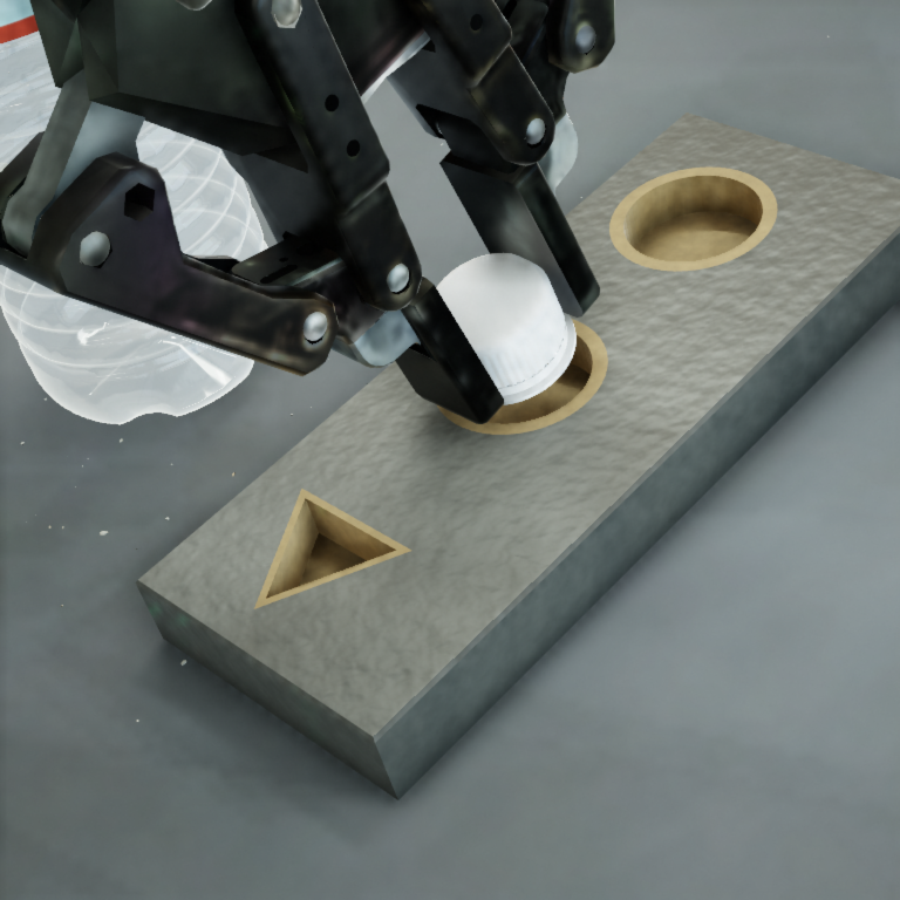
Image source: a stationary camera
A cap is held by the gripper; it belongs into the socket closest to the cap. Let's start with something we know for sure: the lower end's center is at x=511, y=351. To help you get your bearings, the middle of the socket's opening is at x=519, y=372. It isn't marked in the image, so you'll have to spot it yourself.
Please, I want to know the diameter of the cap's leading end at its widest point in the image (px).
136 px
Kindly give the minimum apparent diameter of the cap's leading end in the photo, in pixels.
100 px
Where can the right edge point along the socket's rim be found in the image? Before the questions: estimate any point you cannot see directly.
x=591, y=353
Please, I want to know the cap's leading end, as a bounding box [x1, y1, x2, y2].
[446, 298, 576, 407]
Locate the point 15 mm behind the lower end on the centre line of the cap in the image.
x=488, y=304
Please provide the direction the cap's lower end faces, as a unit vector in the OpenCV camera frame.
[0.32, 0.57, 0.76]
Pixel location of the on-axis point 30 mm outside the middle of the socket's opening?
x=488, y=256
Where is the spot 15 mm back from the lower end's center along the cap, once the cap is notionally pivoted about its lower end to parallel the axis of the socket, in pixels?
x=496, y=294
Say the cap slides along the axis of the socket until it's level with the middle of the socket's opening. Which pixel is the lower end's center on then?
x=515, y=368
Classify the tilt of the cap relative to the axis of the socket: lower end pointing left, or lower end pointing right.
Right
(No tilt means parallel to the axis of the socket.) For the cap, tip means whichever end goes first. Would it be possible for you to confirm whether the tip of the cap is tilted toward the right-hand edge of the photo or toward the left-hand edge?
It is tilted toward the right-hand edge.
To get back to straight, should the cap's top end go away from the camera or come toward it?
Away
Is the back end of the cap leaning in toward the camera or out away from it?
toward
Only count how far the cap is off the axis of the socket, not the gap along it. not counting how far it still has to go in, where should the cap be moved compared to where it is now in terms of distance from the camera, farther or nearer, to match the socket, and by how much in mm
nearer, 1 mm
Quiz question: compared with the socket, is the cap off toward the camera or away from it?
Away from it
